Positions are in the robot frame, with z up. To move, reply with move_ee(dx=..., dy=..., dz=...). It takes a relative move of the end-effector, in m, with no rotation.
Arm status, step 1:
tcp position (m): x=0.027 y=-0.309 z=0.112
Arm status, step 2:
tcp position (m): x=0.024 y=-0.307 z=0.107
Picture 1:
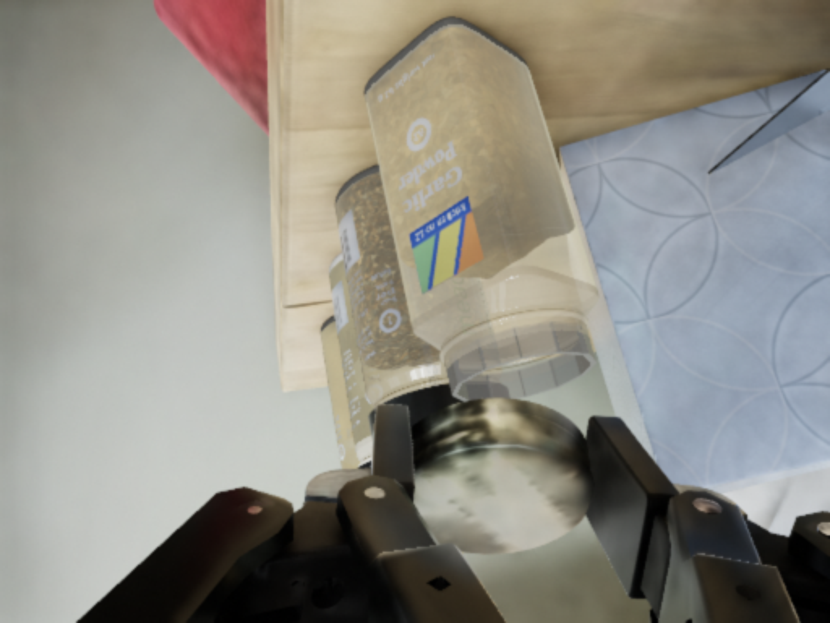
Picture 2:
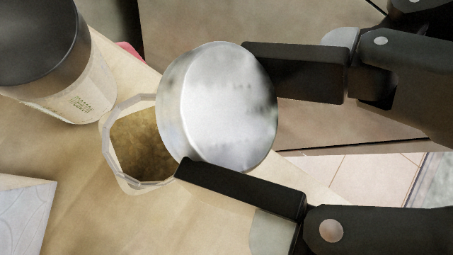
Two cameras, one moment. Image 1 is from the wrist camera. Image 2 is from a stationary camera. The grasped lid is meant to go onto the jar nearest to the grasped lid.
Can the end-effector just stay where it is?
move_ee(dx=0.000, dy=0.000, dz=0.000)
